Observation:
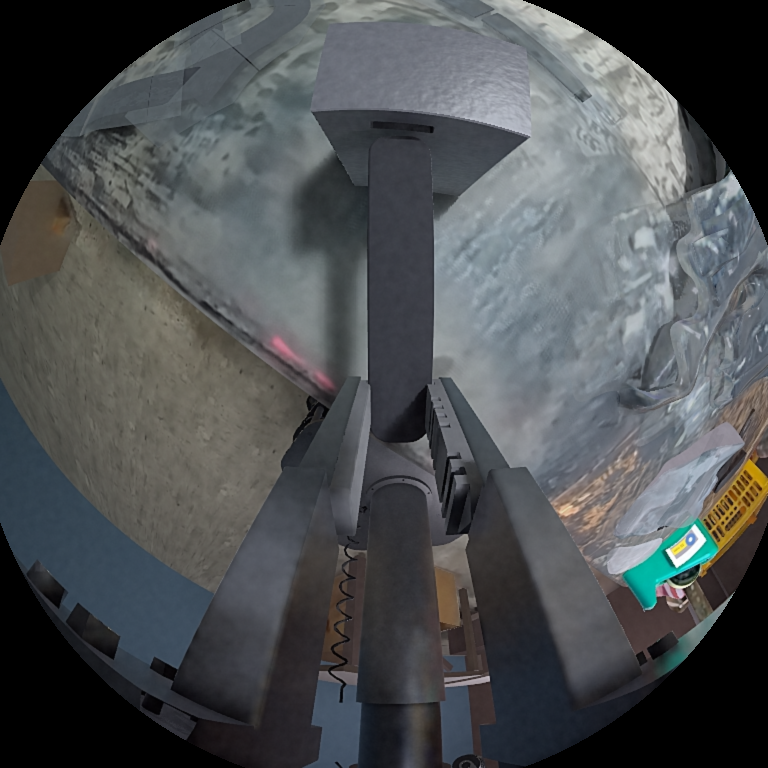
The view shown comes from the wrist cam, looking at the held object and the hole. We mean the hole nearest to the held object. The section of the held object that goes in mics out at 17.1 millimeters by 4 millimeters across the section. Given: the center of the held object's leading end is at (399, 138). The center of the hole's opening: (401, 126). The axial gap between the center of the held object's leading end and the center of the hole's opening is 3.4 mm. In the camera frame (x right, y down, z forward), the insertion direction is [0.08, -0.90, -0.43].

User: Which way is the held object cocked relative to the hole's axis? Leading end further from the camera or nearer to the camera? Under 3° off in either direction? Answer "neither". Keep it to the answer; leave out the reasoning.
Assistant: further
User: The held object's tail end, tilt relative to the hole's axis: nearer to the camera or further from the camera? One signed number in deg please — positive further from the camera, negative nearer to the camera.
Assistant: -10.9
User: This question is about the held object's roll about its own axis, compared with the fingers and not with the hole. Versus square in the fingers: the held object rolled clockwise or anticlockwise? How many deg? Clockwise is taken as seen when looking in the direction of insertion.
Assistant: 0.9° clockwise
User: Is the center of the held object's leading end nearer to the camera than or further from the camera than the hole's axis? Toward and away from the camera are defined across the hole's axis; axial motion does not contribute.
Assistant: further
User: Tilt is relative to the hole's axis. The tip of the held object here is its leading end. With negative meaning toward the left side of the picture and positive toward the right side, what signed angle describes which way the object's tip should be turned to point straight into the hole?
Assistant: +4.6°
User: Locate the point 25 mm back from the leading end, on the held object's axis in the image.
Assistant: (400, 212)
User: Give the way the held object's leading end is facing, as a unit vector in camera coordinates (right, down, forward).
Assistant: [0.00, -0.97, -0.25]
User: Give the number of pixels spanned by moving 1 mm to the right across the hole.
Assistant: 3.6
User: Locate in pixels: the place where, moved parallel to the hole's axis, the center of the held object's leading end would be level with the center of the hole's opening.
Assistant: (400, 129)
